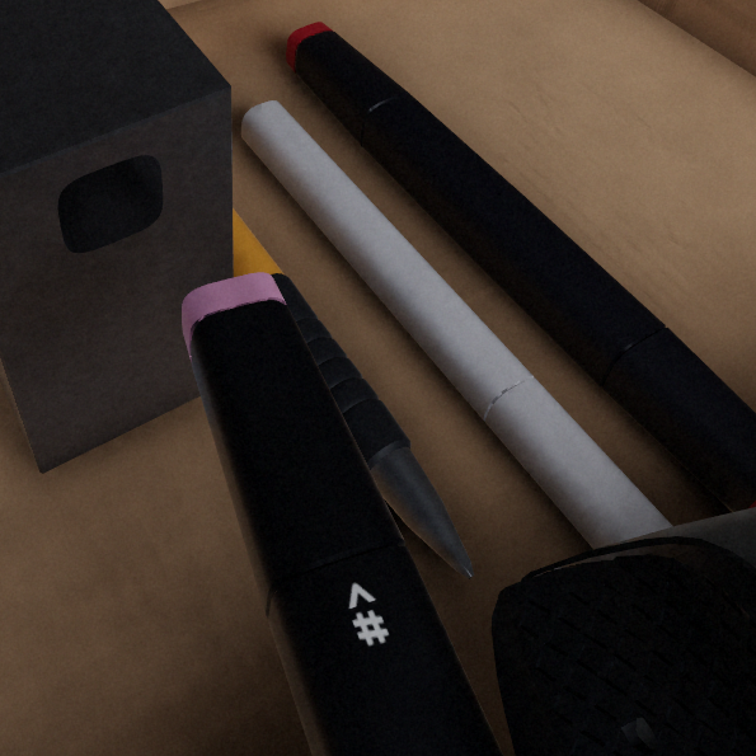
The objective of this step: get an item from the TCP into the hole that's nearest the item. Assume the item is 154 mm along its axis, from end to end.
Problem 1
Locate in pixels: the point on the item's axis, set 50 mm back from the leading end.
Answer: (389, 720)

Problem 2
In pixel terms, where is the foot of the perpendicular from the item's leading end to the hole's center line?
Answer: (184, 319)

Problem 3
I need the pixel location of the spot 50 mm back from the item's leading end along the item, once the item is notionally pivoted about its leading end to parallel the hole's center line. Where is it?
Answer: (478, 674)

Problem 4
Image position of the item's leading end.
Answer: (226, 303)

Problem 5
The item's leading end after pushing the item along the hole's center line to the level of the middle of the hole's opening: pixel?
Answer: (151, 192)

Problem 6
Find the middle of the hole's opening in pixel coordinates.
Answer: (112, 205)

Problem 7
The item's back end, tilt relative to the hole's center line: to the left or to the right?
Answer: left

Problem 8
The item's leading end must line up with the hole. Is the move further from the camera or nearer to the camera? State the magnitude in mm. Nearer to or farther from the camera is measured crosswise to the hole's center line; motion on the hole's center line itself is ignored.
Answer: nearer, 2 mm

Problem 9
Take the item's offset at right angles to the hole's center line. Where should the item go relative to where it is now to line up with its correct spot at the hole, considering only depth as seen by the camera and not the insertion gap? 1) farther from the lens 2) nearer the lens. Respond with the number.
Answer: 2
